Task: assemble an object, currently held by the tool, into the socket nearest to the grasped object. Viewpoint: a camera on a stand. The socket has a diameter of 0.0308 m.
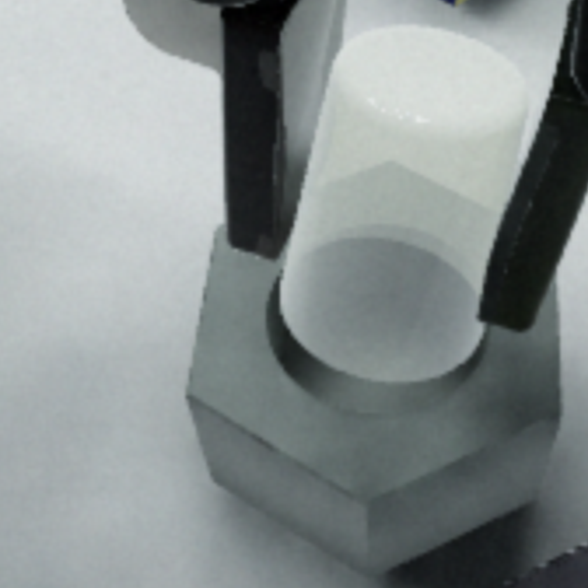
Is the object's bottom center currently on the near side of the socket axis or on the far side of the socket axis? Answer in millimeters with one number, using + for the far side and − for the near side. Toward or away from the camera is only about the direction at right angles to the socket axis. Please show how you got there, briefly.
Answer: Bottom at [382, 305], socket at [379, 313]
Gap along the axis ≈ 6.2 mm
Pushed straight in, it lands at [382, 331]
Its miss has a component of 18.1 px to the near side
Scale that way ≈ 6.21 px/mm
Offset = 18.1 / 6.21 = 2.9 mm
So: -2.9

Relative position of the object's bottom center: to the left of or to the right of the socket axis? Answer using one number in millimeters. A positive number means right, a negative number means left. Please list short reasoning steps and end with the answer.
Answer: Bottom at [382, 305], socket at [379, 313]
Gap along the axis ≈ 6.2 mm
Pushed straight in, it lands at [382, 331]
Its miss has a component of 3.6 px right
Scale that way ≈ 7.43 px/mm
Offset = 3.6 / 7.43 = 0.5 mm
So: 0.5

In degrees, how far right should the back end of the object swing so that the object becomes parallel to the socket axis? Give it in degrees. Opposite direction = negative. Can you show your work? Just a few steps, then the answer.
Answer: Bottom at [382, 305]
30 mm back along its center line: [425, 113]
If it were straight, that would be at [384, 147]
The difference has a component of 41.6 px right
At about 9.15 px/mm, that's 41.6 / 9.15 = 4.5 mm
Its back end leans asin(4.5 / 30) = 9° that way, so its bottom points left
So: -9

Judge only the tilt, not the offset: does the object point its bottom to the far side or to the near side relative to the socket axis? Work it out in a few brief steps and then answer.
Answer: If it were straight, the object would be seen about 34° from end-on
It's seen about 47° from end-on
Its back end leans 47 - 34 = 13° to the far side, so its bottom points to the near side
So: Near side
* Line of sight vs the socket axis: 34 degrees
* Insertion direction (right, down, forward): [-0.04, 0.55, 0.84]
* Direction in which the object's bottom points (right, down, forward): [-0.19, 0.70, 0.69]
